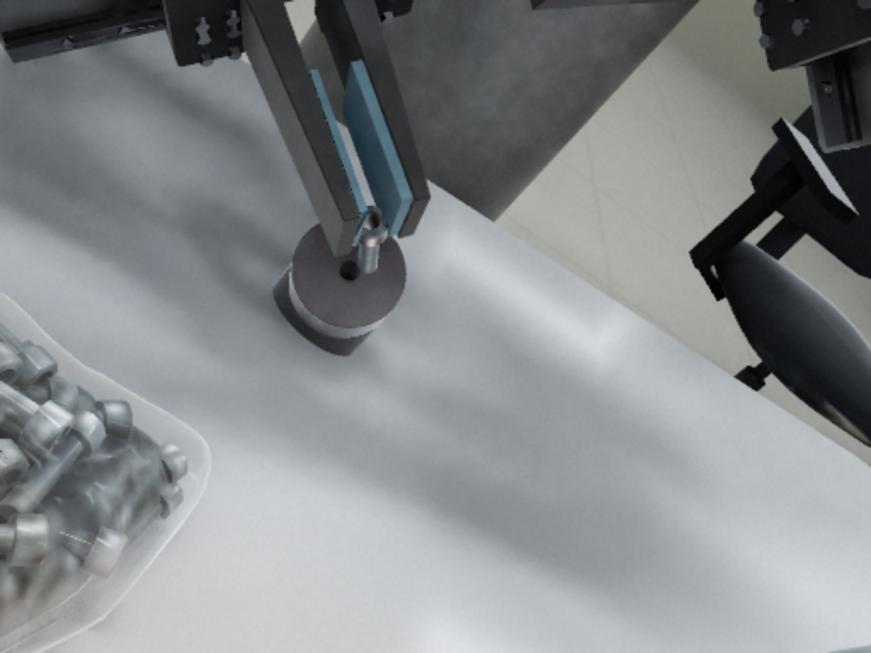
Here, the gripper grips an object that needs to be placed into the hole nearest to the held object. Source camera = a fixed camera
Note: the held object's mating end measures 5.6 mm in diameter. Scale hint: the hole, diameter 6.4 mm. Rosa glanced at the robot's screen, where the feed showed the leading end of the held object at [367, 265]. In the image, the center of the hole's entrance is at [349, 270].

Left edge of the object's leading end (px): [357, 265]
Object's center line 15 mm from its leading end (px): [369, 240]
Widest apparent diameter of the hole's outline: 21 px
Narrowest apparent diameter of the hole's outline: 20 px
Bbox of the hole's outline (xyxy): [339, 260, 360, 280]
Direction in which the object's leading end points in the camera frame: [-0.10, 0.40, 0.91]
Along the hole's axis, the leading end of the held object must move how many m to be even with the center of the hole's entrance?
Can't tell exactly from nearly end-on: roughly 0.0030 to 0.0320 m. A look from the side would help.
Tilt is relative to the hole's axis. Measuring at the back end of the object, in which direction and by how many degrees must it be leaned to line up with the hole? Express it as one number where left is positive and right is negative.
-5°
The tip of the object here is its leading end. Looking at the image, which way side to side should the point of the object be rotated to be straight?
Left
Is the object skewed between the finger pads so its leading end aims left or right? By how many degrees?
0°
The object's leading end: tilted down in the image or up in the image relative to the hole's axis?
Down
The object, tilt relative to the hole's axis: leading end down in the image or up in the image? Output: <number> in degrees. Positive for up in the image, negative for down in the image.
-14
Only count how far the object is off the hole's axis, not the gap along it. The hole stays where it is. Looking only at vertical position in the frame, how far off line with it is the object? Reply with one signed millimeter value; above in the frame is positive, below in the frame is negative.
-1.6 mm
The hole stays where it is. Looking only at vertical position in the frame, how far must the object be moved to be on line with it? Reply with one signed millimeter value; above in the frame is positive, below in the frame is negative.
+1.6 mm
